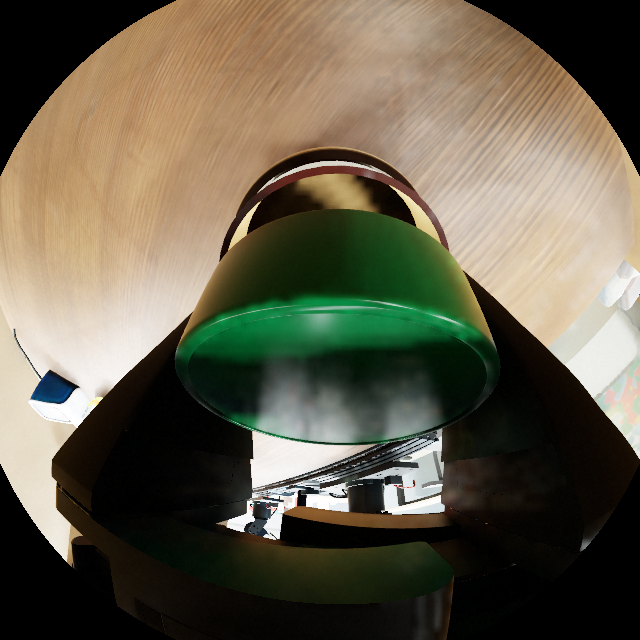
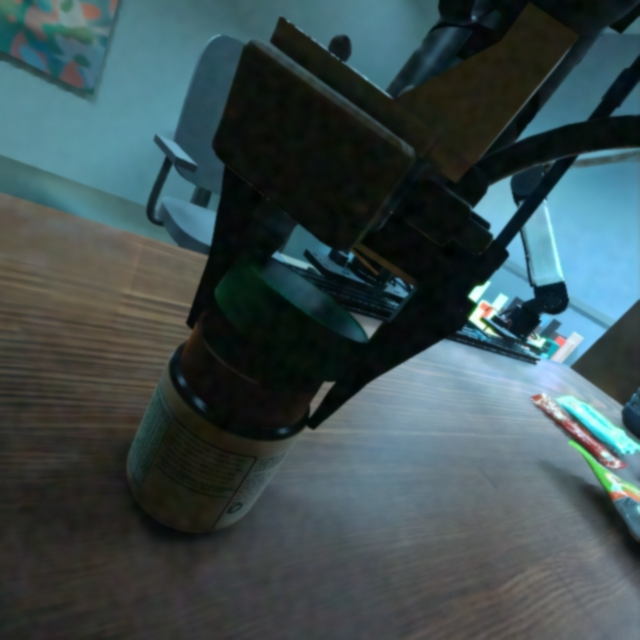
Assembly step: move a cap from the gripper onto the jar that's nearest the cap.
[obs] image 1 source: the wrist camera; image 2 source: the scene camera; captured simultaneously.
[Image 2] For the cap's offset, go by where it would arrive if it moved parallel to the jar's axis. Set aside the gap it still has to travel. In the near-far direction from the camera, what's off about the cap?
It's too far from the camera.

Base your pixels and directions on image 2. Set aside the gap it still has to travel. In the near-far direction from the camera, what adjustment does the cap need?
Move it nearer the camera.

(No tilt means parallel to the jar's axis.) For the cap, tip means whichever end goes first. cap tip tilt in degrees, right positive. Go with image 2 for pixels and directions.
-7

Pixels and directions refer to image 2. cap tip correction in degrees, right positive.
7

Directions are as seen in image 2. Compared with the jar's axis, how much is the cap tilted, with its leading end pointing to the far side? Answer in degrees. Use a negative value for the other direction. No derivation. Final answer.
-7

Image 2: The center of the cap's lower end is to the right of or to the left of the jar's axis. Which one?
Right

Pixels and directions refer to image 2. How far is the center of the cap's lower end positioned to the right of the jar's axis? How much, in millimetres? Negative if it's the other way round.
3

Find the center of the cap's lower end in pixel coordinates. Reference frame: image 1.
(338, 337)

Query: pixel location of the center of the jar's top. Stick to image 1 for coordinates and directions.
(337, 291)

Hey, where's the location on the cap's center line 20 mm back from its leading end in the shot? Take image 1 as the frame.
(335, 413)

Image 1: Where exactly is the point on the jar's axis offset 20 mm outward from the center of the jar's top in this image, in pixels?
(343, 352)

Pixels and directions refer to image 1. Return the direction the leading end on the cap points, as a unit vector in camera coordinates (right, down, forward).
[0.07, -0.75, 0.65]

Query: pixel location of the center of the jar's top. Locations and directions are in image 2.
(264, 345)

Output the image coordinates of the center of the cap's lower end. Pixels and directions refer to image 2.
(281, 330)

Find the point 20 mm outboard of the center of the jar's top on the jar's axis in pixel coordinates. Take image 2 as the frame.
(286, 307)

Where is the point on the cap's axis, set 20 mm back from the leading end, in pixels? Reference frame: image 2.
(307, 294)

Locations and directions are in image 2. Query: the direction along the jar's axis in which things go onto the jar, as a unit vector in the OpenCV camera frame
[-0.48, 0.81, 0.34]

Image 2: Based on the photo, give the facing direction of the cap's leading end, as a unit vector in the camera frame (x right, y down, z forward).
[-0.59, 0.78, 0.22]

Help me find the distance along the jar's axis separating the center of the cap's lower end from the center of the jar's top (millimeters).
6 mm

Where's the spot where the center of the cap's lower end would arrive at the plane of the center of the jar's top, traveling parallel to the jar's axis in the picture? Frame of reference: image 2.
(276, 340)

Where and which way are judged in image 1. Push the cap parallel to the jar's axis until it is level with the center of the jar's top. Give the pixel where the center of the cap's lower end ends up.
(337, 322)
